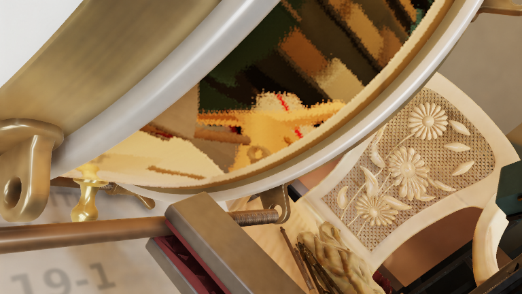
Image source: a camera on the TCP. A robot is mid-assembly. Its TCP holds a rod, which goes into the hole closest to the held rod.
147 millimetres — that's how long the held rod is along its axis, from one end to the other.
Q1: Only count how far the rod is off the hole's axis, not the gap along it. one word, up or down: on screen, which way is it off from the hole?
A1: down
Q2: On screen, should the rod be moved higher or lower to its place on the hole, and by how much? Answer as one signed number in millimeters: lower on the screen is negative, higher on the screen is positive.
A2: +2 mm
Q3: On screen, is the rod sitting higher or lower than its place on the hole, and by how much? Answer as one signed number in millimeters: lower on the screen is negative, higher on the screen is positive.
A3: -2 mm
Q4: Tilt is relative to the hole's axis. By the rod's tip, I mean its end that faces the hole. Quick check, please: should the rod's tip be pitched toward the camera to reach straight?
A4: No
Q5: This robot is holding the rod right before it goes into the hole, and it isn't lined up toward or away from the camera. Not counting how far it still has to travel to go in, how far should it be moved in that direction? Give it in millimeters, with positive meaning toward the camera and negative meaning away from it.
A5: -6 mm
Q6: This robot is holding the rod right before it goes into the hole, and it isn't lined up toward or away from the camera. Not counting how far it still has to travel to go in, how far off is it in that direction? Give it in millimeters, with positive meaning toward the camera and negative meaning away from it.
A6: +6 mm
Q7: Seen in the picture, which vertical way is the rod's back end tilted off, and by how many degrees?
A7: Down, 6°
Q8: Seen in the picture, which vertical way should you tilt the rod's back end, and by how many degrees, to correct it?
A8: Up, 6°
